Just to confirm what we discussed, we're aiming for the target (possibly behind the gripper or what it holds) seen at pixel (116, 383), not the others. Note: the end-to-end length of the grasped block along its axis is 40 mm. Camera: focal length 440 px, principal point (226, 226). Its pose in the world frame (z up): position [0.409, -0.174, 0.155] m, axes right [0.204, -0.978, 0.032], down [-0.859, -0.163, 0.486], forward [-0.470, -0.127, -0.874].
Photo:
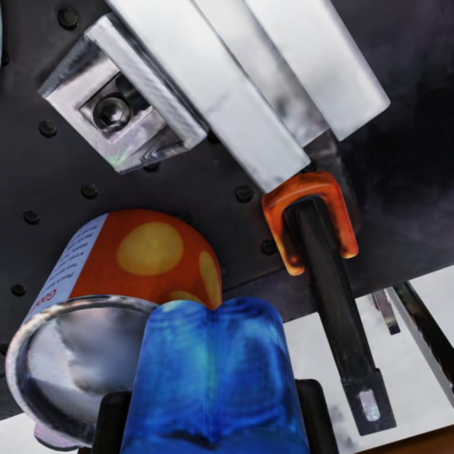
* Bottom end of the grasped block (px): (215, 350)
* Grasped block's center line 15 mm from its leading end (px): (216, 393)
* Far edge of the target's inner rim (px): (113, 443)
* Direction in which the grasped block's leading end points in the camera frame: [-0.03, -0.46, 0.89]
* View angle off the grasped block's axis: 43 deg
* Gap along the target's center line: 3.0 mm
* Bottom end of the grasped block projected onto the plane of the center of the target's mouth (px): (215, 343)
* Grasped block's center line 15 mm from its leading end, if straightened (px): (216, 394)
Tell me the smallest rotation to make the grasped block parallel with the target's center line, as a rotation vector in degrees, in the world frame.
[0, -1, 0]
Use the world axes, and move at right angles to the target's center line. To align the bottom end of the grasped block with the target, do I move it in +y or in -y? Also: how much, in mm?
26.4 mm +y
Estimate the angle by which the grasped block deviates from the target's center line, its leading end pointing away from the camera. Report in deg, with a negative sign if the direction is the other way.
1
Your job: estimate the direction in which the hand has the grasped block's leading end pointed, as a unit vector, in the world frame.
[-0.02, -0.01, -1.00]
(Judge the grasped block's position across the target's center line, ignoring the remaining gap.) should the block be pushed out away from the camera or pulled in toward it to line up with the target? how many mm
pushed out away from the camera, 19.7 mm
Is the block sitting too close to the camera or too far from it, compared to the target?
Too close
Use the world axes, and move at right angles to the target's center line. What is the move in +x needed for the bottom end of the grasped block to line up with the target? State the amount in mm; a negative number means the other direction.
-21.1
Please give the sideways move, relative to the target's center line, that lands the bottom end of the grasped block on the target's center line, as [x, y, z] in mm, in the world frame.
[-21.1, 26.4, 0.0]
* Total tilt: 1 deg
